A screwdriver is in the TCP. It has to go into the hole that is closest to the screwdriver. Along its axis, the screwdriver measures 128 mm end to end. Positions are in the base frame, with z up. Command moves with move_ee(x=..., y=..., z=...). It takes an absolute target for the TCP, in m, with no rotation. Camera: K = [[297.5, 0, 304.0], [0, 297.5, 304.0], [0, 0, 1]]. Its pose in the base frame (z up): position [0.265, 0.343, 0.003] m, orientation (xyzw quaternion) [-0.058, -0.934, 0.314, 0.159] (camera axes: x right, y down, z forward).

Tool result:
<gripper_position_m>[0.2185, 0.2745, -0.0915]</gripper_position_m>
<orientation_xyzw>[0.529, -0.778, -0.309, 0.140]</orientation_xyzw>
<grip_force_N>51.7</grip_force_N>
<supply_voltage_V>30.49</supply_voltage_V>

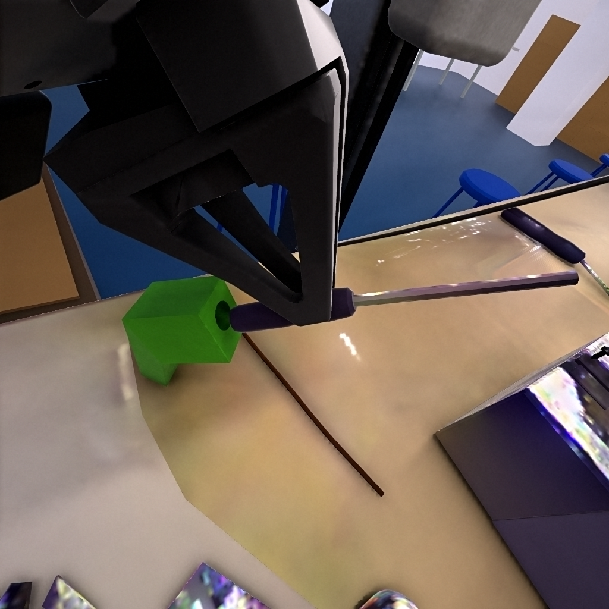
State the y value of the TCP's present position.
0.2745 m
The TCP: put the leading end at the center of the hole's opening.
move_ee(x=0.2228, y=0.2696, z=-0.0949)
